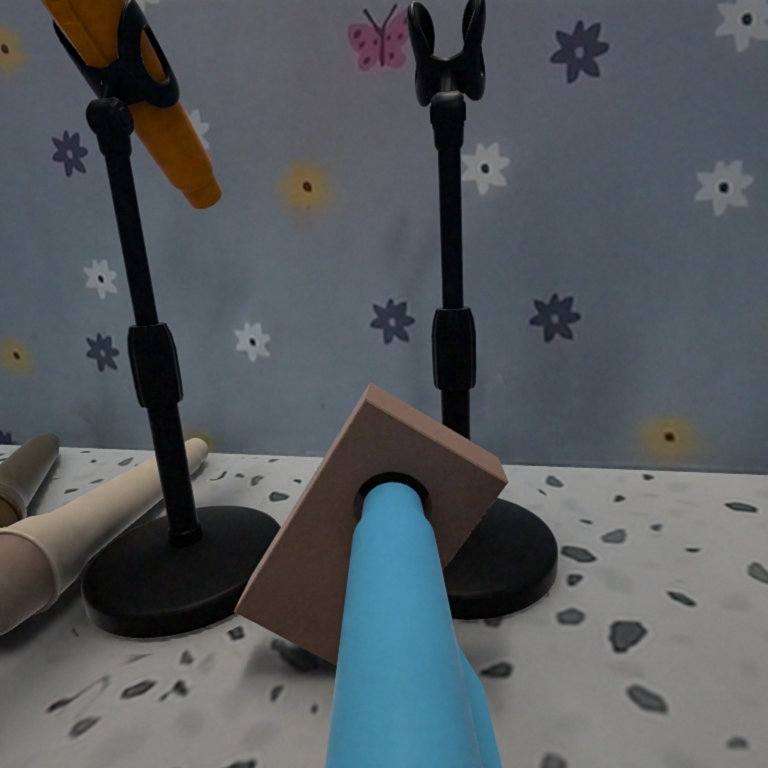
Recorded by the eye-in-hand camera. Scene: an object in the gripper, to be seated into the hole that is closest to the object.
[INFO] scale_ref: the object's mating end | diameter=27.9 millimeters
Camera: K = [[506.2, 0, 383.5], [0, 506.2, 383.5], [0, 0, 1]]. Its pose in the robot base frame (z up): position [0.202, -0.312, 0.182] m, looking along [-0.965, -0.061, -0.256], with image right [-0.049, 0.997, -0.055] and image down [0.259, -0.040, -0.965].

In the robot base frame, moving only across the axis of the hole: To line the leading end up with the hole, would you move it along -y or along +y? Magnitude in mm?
0.0 mm
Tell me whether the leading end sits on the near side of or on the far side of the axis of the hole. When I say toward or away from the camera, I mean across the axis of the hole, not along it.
Near side
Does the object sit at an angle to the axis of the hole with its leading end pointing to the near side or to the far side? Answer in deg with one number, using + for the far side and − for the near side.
-4.9
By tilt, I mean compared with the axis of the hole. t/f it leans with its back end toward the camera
false
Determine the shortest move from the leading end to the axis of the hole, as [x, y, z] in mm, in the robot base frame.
[0.0, 0.0, -1.7]
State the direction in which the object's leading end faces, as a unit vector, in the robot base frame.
[-0.99, -0.05, 0.09]
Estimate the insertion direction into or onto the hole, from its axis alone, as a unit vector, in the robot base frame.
[-1.00, 0.00, 0.00]
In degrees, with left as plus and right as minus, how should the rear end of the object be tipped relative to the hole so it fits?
+3.6°
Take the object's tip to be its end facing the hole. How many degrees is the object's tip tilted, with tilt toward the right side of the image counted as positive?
-3.6°
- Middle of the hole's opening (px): [392, 508]
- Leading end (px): [392, 505]
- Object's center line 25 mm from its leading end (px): [394, 546]
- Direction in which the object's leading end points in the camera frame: [-0.01, -0.34, 0.94]
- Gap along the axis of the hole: 1.2 mm
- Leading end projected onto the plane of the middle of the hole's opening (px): [392, 504]
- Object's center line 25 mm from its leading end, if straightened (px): [389, 541]
